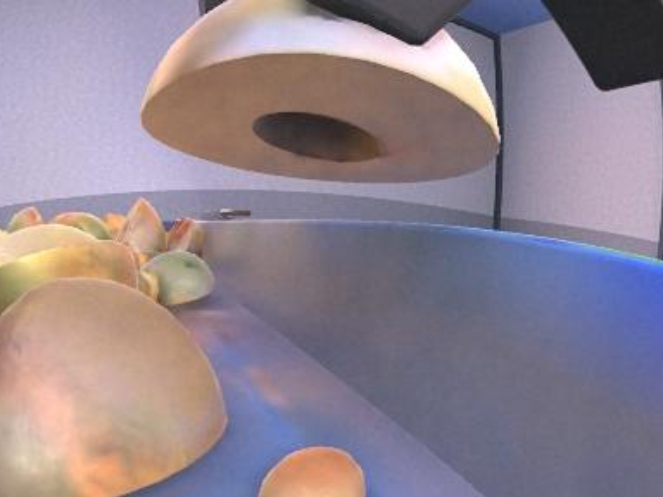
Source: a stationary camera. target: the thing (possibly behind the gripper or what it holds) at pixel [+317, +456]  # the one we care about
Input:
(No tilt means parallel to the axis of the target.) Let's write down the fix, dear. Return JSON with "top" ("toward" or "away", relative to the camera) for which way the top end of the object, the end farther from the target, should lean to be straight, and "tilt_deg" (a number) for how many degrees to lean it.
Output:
{"top": "toward", "tilt_deg": 9.1}
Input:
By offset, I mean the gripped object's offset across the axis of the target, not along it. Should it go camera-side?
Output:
Yes.
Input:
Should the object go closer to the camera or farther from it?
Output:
Closer
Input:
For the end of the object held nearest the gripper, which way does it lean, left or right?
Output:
right
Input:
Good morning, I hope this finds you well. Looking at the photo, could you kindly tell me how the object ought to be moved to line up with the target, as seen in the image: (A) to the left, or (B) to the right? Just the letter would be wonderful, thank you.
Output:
B
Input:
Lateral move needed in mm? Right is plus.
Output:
1.9 mm
